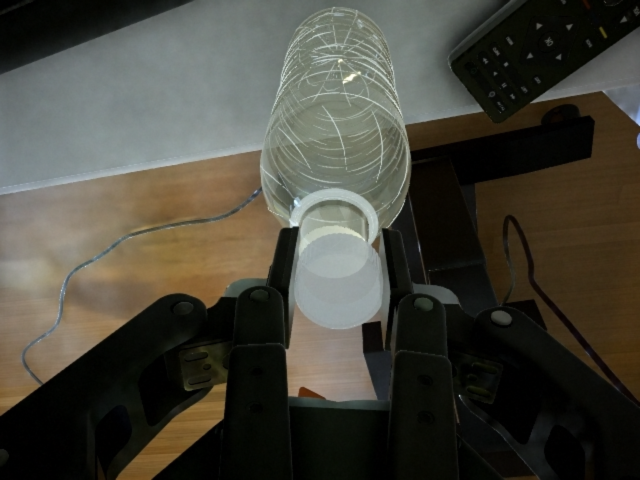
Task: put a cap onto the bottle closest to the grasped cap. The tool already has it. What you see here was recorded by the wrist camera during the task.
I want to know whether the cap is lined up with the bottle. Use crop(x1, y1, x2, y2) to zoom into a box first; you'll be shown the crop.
crop(270, 180, 440, 350)
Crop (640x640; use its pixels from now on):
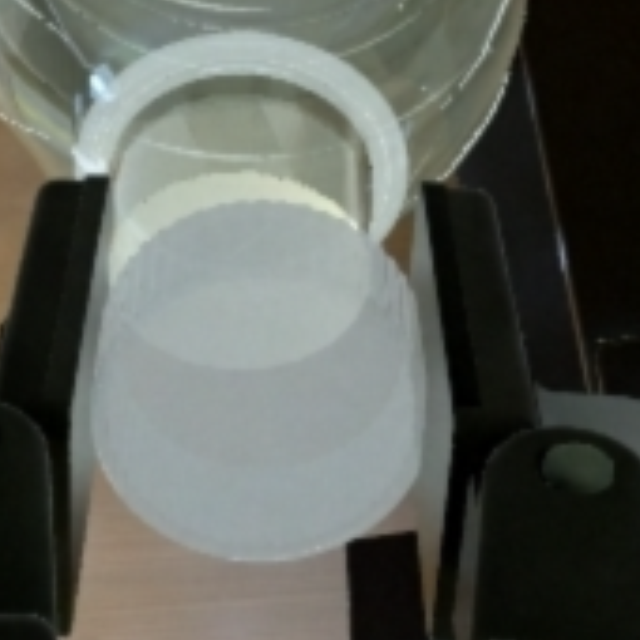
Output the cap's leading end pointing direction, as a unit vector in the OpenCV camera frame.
[0.04, -0.42, 0.91]
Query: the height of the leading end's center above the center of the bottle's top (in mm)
4.8
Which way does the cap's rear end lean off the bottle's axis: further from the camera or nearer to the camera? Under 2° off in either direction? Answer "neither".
nearer
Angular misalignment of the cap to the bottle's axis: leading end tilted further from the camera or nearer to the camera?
further
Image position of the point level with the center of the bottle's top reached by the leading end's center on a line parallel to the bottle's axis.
[261, 310]
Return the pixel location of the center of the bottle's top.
[238, 275]
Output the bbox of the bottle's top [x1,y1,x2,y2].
[106, 171, 371, 370]
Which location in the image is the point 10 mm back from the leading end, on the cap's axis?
[260, 403]
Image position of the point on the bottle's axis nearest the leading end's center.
[237, 311]
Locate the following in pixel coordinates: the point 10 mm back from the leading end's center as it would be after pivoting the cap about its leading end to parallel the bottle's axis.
[259, 428]
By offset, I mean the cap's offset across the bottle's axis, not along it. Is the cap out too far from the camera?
Yes
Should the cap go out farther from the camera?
No
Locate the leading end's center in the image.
[260, 347]
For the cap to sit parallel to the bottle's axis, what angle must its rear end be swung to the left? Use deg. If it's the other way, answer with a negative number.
0
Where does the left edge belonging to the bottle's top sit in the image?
[104, 273]
